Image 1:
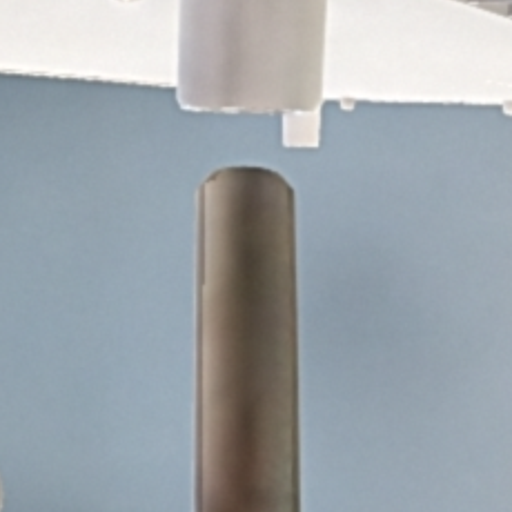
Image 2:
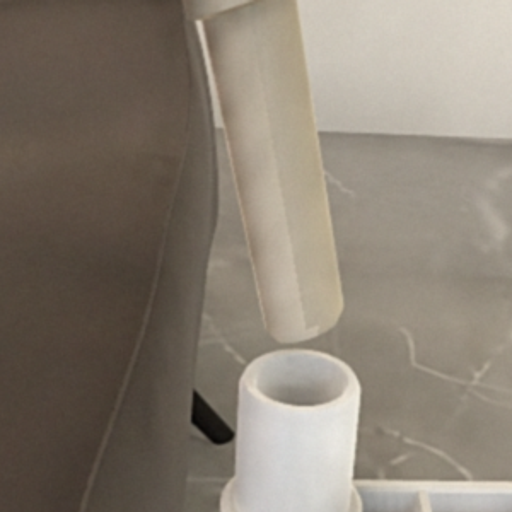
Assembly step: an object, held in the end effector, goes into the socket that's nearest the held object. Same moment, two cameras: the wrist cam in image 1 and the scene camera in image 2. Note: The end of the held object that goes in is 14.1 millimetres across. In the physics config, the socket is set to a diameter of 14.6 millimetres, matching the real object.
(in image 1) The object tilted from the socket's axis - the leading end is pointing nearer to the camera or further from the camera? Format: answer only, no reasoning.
further

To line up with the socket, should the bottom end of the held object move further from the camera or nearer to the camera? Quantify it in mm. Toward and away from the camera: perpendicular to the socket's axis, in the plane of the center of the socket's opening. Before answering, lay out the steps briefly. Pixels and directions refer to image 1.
Image 1: leading end at [245, 176], socket at [249, 110]
Image 2: leading end at [305, 331], socket at [300, 379]
Let g be the gap along the axis, d the offset away from image 1's camera, and s the offset to the right in image 1
s ≈ -0.2 mm
In image 1 it looks 9.2 mm out along the axis: 1.0 g + 0.04 d = 9.2
In image 2 it looks 0.3 mm across the axis (right is positive): 0.86 d + 0.51 s = 0.3
Solving: g = 9.2 mm, d = 0.5 mm
Answer: 0.5 mm nearer
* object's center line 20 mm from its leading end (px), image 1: [241, 317]
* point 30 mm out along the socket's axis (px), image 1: [241, 324]
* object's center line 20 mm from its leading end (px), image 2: [278, 206]
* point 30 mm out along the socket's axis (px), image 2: [313, 205]
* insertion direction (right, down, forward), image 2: [-0.04, 0.75, 0.66]
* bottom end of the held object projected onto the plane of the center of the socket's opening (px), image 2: [302, 380]
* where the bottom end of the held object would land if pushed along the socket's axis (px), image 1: [247, 110]

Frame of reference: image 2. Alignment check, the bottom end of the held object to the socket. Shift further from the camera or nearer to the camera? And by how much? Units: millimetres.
0.4 mm further
